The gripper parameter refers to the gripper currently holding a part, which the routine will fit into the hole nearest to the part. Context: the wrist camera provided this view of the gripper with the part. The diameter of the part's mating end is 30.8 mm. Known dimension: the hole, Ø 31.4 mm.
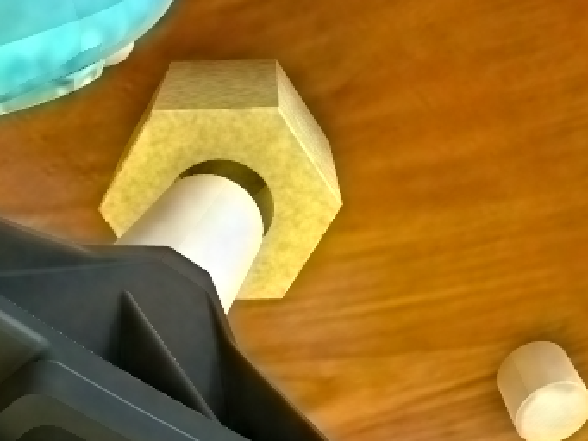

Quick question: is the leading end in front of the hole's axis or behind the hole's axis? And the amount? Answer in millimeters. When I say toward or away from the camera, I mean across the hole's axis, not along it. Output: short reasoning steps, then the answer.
Leading end at [208, 225], hole at [219, 209]
Gap along the axis ≈ 14.2 mm
Pushed straight in, it lands at [211, 205]
Its miss has a component of 3.3 px toward the viewer
Scale that way ≈ 3.15 px/mm
Offset = 3.3 / 3.15 = 1.0 mm
Answer: 1.0 mm in front

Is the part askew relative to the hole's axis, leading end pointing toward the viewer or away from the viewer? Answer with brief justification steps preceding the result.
Leading end at [208, 225]
20 mm back along its center line: [189, 251]
If it were straight, that would be at [203, 258]
The difference has a component of 4.8 px toward the viewer
At about 3.49 px/mm, that's 4.8 / 3.49 = 1.4 mm
Its back end leans asin(1.4 / 20) = 4° that way, so its leading end points away from the viewer
Answer: away

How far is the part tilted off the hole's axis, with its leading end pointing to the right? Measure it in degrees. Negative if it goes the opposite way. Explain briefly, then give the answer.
Leading end at [208, 225]
20 mm back along its center line: [189, 251]
If it were straight, that would be at [203, 258]
The difference has a component of 15.0 px to the left
At about 4.03 px/mm, that's 15.0 / 4.03 = 3.7 mm
Its back end leans asin(3.7 / 20) = 11° that way, so its leading end points to the right
Answer: 11

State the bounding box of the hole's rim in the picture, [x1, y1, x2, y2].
[164, 159, 274, 257]

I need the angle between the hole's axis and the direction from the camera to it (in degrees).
24
